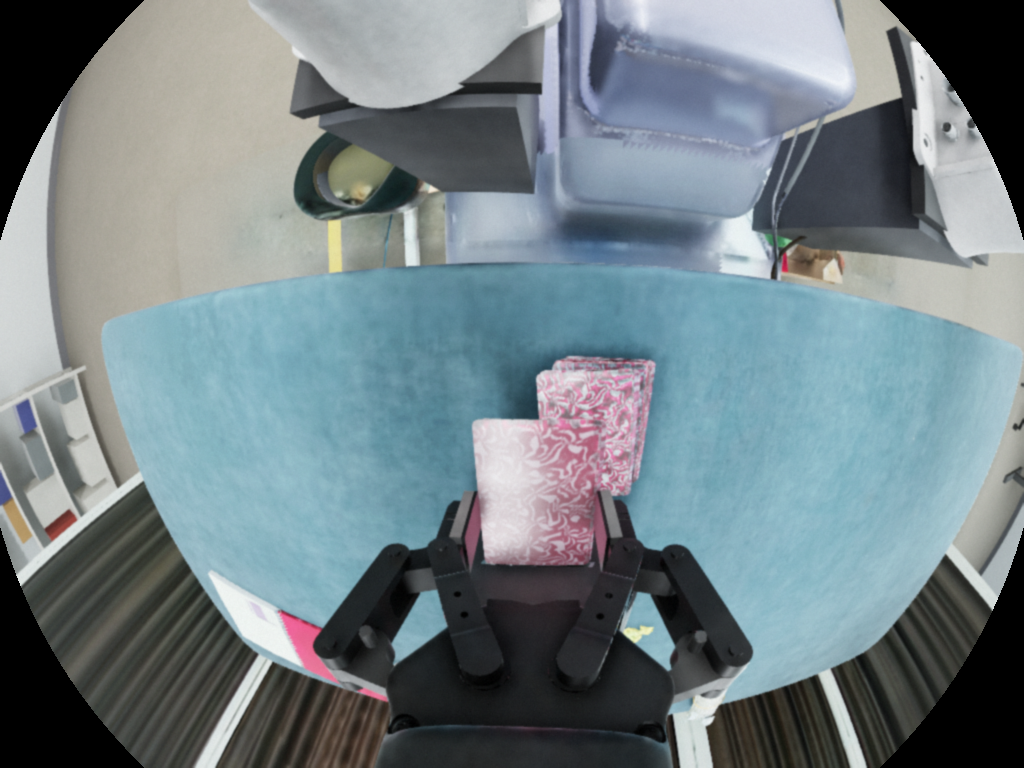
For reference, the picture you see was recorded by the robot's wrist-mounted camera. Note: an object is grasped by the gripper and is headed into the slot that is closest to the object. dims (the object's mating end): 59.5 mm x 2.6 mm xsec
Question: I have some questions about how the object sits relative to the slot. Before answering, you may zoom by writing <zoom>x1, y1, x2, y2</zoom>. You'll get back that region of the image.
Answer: <zoom>440, 390, 650, 600</zoom>
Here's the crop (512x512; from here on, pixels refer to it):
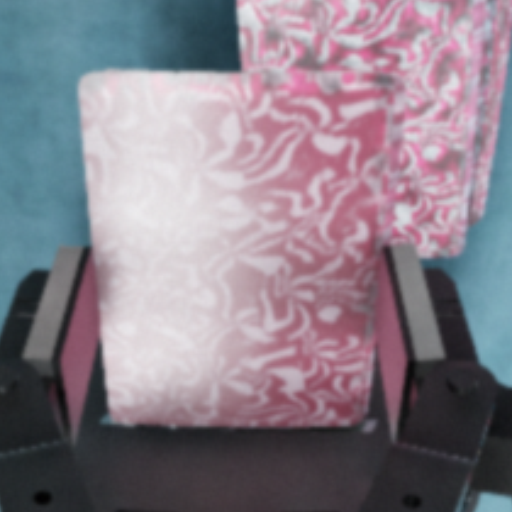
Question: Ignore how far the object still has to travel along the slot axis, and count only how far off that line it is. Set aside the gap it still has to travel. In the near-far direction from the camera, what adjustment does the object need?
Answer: Move it farther from the camera.
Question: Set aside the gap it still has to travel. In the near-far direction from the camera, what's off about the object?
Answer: It's too near the camera.
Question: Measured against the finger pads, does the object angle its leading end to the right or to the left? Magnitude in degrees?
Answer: 1° left
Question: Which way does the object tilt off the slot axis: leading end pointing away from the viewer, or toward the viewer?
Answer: toward
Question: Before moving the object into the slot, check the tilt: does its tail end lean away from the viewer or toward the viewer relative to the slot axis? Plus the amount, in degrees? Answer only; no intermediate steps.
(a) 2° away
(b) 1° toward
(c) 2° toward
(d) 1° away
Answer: a
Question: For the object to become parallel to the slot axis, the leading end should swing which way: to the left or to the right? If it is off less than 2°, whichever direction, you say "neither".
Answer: neither
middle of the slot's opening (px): (239, 425)
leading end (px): (239, 426)
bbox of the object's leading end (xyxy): [116, 418, 358, 431]
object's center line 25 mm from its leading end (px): (241, 348)
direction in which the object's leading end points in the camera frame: [0.02, 0.95, 0.31]
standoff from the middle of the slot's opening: 3 mm
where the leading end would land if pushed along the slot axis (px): (238, 435)
